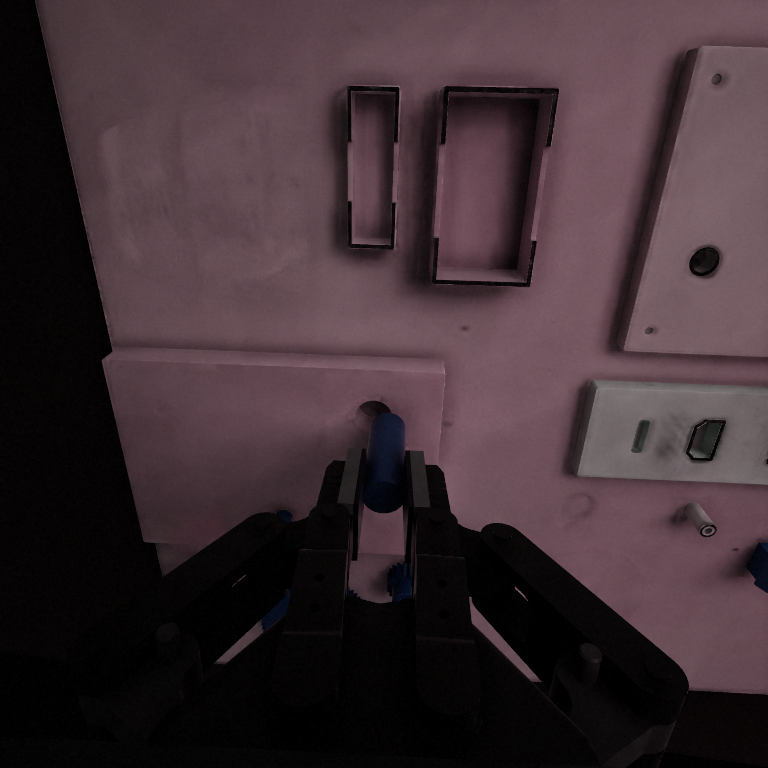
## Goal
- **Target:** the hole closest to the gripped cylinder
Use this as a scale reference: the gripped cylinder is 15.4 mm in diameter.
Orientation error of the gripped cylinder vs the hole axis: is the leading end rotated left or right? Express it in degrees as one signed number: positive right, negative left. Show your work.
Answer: Leading end at [388, 427]
30 mm back along its center line: [385, 466]
If it were straight, that would be at [385, 467]
The difference has a component of 0.1 px right
At about 2.6 px/mm, that's 0.1 / 2.6 = 0.0 mm
Its tail end leans asin(0.0 / 30) = 0° that way
Final answer: 0
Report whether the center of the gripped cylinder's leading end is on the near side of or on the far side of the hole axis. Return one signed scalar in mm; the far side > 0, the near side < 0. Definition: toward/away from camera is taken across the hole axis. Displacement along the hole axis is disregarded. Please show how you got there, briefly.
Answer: Leading end at [388, 427], hole at [373, 417]
Gap along the axis ≈ 5.3 mm
Pushed straight in, it lands at [388, 421]
Its miss has a component of 2.7 px to the far side
Scale that way ≈ 1.95 px/mm
Offset = 2.7 / 1.95 = 1.4 mm
Final answer: 1.4
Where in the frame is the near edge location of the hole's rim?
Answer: [375, 401]
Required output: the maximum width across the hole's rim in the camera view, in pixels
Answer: 36
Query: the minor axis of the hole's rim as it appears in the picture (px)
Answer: 31
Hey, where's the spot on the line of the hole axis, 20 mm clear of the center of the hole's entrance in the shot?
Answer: [370, 441]
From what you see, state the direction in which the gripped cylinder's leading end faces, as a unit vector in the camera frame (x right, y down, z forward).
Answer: [0.04, -0.43, 0.90]
